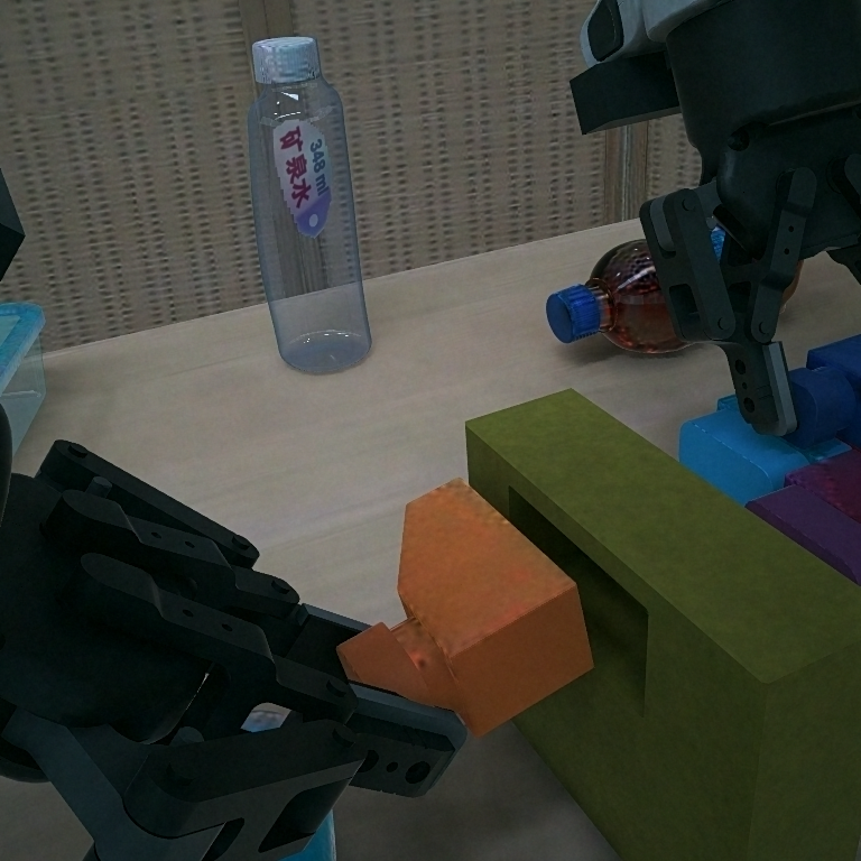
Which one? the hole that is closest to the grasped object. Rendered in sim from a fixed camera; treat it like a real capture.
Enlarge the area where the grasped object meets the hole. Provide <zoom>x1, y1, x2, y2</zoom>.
<zoom>200, 390, 630, 820</zoom>
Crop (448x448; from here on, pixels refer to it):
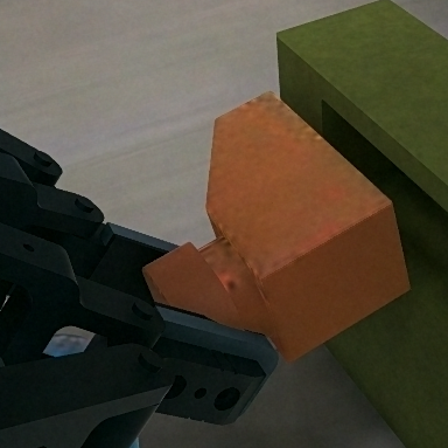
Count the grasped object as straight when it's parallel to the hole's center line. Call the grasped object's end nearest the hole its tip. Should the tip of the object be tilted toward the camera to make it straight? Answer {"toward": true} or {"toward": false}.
{"toward": false}
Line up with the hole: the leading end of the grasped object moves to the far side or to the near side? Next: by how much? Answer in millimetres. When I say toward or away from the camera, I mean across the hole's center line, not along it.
Near side, 12 mm
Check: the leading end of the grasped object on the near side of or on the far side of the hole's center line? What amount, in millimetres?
Far side, 12 mm
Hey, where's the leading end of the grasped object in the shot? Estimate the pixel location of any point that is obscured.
(337, 183)
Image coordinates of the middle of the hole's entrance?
(387, 213)
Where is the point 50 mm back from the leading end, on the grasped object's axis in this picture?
(175, 276)
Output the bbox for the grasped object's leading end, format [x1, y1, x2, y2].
[270, 88, 412, 290]
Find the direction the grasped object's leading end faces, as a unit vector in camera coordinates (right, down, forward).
[0.86, -0.44, 0.27]
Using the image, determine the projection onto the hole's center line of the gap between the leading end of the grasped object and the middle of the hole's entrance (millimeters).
5 mm
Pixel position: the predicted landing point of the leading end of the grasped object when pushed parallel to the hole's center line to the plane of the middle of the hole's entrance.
(353, 177)
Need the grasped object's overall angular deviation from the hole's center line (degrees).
10°
